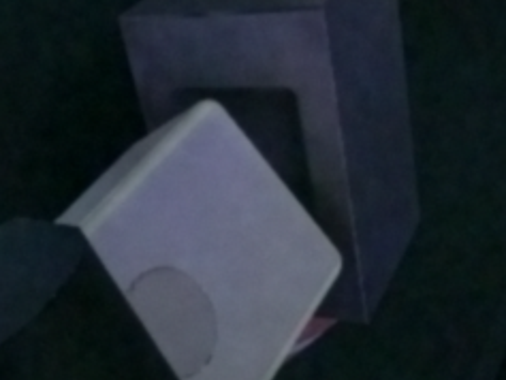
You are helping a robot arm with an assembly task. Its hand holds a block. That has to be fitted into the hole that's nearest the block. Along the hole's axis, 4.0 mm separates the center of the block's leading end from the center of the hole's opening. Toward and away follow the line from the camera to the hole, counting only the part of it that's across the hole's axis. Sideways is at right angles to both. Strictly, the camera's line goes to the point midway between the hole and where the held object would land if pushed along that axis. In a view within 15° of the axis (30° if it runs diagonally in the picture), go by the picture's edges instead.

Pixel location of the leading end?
(242, 197)

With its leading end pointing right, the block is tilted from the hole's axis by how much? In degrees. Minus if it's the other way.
1

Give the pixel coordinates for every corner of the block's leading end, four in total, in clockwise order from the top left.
(142, 140), (219, 91), (349, 258), (262, 288)

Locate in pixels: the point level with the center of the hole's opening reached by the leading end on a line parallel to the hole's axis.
(251, 186)

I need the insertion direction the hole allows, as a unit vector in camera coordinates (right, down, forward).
[0.46, -0.53, 0.71]

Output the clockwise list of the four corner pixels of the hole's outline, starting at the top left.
(168, 88), (294, 86), (327, 279), (211, 267)

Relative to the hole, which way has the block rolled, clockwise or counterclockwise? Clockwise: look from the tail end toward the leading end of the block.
counterclockwise

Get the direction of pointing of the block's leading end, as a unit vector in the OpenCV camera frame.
[0.53, -0.59, 0.60]

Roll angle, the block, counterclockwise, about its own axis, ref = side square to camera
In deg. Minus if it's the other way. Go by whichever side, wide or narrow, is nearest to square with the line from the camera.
-17

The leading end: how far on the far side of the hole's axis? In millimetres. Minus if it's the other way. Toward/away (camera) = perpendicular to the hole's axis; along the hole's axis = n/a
-0.3

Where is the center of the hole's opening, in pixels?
(249, 185)

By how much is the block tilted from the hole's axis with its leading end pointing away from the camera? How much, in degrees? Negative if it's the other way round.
-8

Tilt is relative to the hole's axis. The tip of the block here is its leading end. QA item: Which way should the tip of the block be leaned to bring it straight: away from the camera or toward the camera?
The tip should be leaned 8° away from the camera.
